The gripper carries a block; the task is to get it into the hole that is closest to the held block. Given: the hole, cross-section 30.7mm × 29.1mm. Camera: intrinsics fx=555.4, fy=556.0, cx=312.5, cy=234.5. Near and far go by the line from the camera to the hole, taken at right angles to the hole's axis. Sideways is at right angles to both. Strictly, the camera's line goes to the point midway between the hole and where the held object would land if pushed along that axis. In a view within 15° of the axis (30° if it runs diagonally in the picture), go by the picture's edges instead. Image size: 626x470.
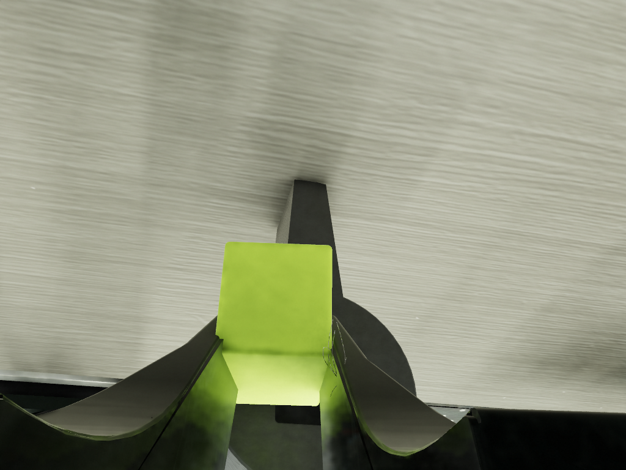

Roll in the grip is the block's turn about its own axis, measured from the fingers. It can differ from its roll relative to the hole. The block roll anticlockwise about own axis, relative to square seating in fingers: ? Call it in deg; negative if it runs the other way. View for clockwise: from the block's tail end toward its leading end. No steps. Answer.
0

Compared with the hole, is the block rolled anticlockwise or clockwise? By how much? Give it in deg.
clockwise, 1 deg
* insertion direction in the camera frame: [-0.26, 0.59, 0.77]
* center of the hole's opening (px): [316, 381]
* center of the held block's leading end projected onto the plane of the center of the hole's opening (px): [260, 396]
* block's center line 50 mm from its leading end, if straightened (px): [325, 268]
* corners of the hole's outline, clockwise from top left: [276, 337], [353, 344], [359, 427], [274, 422]

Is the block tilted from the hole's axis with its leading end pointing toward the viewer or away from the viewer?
away

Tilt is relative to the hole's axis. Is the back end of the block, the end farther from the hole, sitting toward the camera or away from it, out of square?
Toward the camera
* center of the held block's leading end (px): [278, 360]

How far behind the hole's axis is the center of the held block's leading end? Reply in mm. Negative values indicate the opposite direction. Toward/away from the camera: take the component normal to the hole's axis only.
-16

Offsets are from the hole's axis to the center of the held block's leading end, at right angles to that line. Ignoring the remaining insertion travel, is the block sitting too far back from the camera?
No.

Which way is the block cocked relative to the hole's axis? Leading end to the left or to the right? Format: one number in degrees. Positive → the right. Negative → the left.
+7
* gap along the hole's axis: 29 mm
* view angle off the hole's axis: 27 deg
